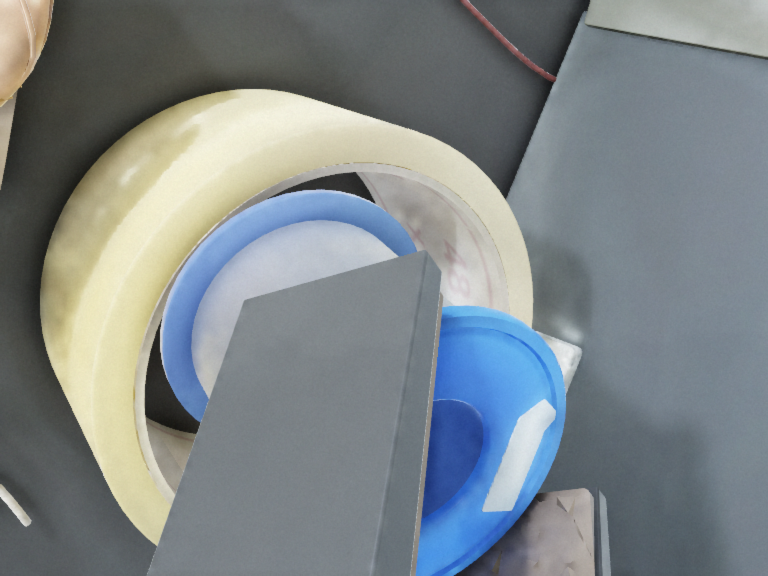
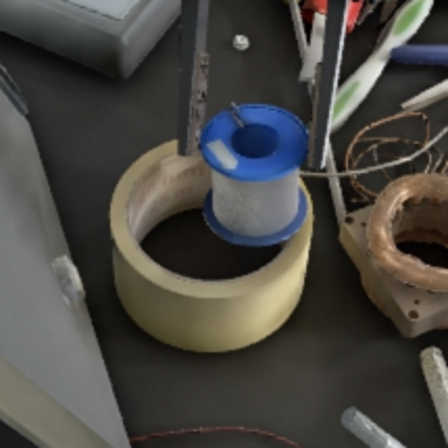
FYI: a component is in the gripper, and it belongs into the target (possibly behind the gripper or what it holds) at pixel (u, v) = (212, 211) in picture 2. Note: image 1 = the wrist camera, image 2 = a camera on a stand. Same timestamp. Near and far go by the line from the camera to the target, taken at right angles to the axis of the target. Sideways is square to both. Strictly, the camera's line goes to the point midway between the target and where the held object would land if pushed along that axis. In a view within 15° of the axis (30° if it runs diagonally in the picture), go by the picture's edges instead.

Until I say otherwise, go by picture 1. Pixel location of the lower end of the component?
(298, 319)
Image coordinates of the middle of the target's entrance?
(343, 368)
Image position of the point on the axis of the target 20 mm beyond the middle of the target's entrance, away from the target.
(394, 412)
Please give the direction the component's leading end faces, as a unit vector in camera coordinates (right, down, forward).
[-0.46, -0.44, 0.77]
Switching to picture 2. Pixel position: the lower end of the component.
(255, 208)
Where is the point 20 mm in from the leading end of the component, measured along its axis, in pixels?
(255, 178)
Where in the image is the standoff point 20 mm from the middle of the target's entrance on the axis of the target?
(213, 185)
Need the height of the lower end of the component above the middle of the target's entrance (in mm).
8
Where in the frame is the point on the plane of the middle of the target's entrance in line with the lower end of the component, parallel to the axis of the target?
(254, 217)
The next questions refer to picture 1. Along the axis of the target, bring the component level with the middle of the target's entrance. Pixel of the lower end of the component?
(281, 305)
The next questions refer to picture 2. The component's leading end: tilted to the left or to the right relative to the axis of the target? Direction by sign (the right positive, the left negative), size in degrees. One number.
4
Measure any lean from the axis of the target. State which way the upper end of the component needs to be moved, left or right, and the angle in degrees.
Right, 4 degrees
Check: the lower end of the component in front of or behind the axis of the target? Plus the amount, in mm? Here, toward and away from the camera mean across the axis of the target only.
2 mm in front
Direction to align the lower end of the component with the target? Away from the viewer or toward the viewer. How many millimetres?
2 mm away
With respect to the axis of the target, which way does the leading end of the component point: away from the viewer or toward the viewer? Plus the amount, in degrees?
7° toward
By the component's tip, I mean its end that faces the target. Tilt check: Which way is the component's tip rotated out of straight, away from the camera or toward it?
The tip is rotated 7° toward the camera.
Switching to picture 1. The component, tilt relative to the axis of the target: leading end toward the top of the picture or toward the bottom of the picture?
Up
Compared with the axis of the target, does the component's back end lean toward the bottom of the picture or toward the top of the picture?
Down
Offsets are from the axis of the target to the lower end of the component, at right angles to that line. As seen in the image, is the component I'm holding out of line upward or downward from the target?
upward
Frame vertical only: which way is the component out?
Toward the top
